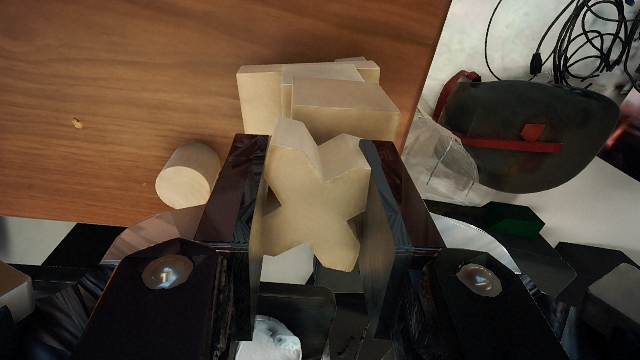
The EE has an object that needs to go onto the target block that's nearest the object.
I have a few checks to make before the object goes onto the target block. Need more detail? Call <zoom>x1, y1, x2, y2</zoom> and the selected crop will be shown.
<zoom>170, 20, 460, 310</zoom>
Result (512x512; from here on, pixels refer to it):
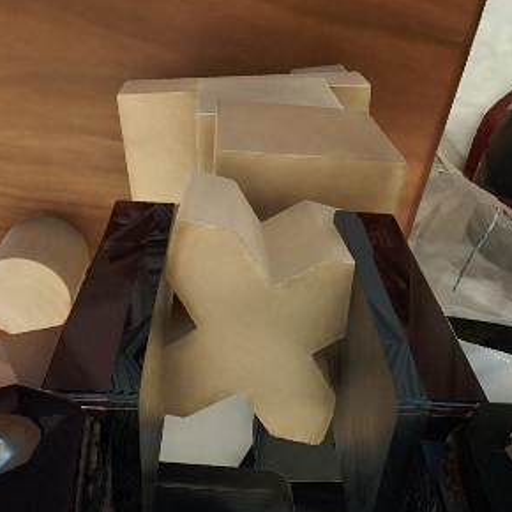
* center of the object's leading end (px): (247, 264)
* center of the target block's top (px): (302, 242)
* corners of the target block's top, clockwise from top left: (215, 148), (411, 162), (374, 320), (206, 314)
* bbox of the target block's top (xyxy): [206, 148, 411, 320]
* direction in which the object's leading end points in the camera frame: [-0.06, -0.38, 0.92]
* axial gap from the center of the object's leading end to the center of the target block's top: 5.4 mm
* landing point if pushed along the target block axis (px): (246, 247)
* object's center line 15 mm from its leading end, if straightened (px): (252, 321)
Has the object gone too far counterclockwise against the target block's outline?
No
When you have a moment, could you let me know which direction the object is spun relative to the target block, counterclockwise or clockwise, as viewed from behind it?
Clockwise
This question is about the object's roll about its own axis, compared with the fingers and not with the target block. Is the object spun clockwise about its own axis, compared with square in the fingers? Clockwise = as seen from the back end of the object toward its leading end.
yes
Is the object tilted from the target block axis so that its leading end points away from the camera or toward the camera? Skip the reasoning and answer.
away
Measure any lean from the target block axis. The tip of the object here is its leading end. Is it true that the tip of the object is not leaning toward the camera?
Yes
